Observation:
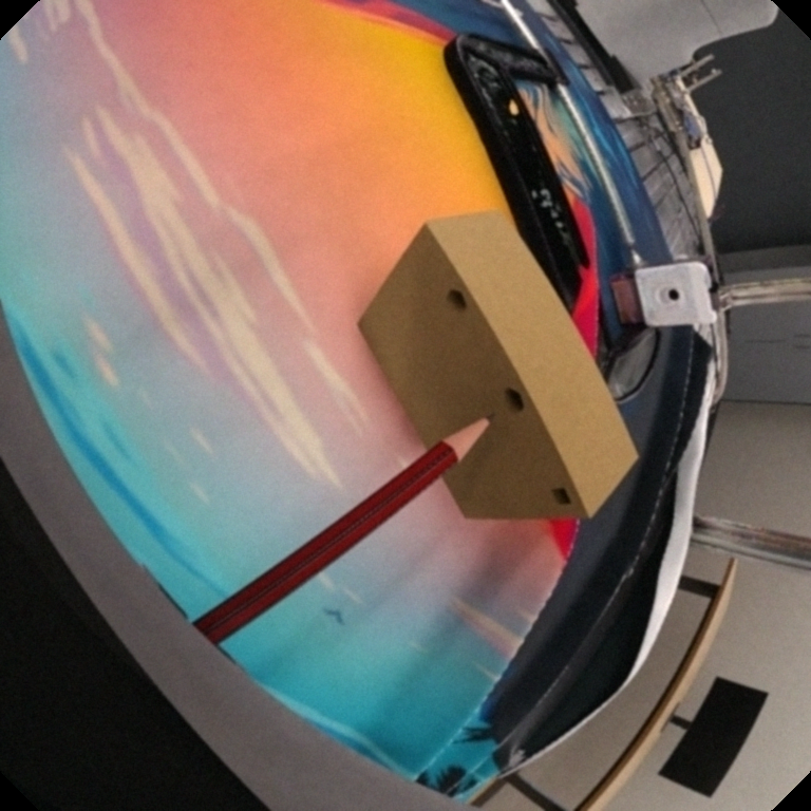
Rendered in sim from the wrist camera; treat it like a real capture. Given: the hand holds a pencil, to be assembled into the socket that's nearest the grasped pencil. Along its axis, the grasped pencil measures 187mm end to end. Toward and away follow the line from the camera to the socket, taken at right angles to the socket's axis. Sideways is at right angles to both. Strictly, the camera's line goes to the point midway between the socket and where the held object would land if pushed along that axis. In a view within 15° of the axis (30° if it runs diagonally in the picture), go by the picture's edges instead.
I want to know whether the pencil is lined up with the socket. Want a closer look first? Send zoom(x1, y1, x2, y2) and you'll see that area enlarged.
zoom(410, 360, 560, 510)
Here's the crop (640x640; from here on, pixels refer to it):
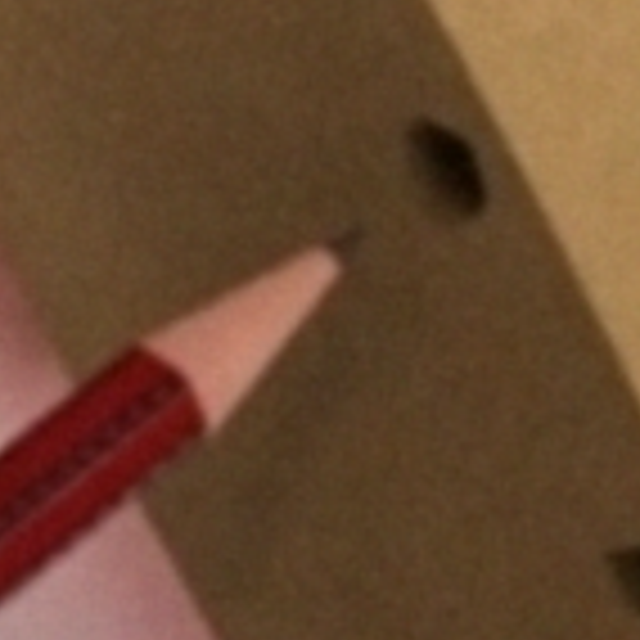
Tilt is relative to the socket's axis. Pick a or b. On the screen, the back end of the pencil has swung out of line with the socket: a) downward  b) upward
a
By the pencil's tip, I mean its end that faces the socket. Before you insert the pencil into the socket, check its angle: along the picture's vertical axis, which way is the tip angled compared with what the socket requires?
Up
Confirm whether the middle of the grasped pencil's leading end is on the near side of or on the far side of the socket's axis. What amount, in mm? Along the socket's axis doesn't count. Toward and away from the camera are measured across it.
far side, 2.2 mm
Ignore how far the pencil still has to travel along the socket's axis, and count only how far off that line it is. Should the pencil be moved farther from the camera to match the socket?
No
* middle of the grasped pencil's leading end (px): (365, 227)
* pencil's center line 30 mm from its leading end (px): (23, 509)
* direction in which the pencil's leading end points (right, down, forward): [0.73, -0.50, 0.46]
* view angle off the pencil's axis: 52°
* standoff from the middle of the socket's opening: 5.7 mm
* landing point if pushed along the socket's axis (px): (421, 189)
